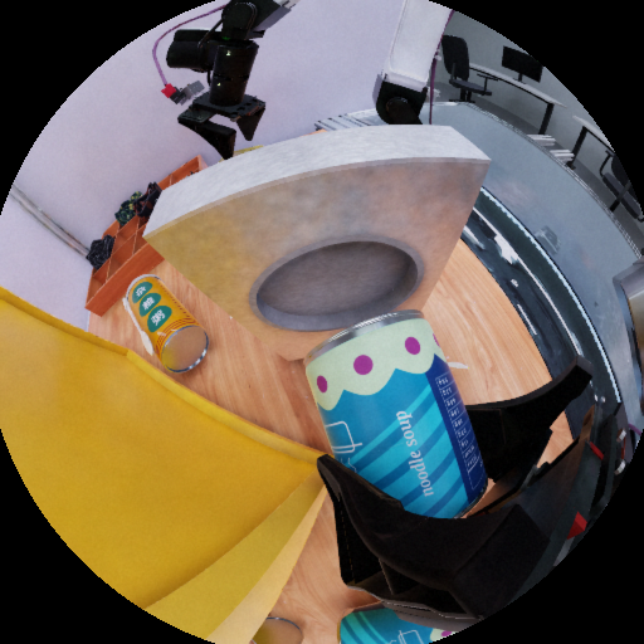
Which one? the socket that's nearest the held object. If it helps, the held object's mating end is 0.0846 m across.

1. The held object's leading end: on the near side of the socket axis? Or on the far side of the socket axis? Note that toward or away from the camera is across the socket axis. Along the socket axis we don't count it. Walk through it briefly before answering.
Leading end at [364, 342], socket at [339, 297]
Gap along the axis ≈ 18.8 mm
Pushed straight in, it lands at [358, 316]
Its miss has a component of 22.5 px to the far side
Scale that way ≈ 0.68 px/mm
Offset = 22.5 / 0.68 = 33.1 mm
Answer: Far side
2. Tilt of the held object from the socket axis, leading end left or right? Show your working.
Leading end at [364, 342]
50 mm back along its center line: [392, 415]
If it were straight, that would be at [381, 418]
The difference has a component of 11.3 px right
At about 1.63 px/mm, that's 11.3 / 1.63 = 6.9 mm
Its back end leans asin(6.9 / 50) = 8° that way, so its leading end points left
Answer: Left
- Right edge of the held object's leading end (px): [422, 319]
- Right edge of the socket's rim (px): [417, 278]
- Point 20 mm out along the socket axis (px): [347, 331]
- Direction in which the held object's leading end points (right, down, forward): [-0.31, -0.87, 0.38]
